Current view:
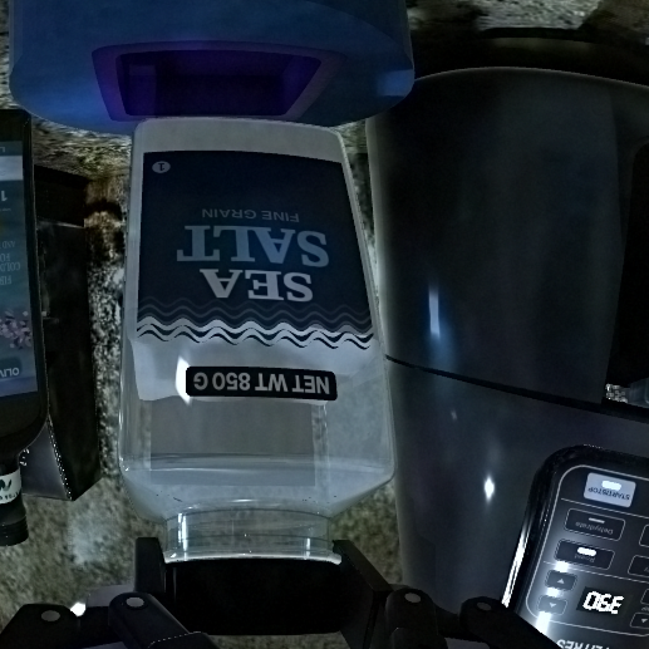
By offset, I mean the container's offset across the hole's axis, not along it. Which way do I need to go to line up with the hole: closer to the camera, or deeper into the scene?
Deeper into the scene.

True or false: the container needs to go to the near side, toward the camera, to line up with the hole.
False

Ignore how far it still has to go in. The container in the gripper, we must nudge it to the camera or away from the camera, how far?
Away from the camera, 9.0 mm.

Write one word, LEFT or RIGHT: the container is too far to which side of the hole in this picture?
RIGHT

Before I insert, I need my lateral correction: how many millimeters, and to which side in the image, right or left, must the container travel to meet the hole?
5.8 mm, left

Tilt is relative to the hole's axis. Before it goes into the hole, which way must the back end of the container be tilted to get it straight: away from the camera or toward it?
The back end must be tilted 32° away from the camera.
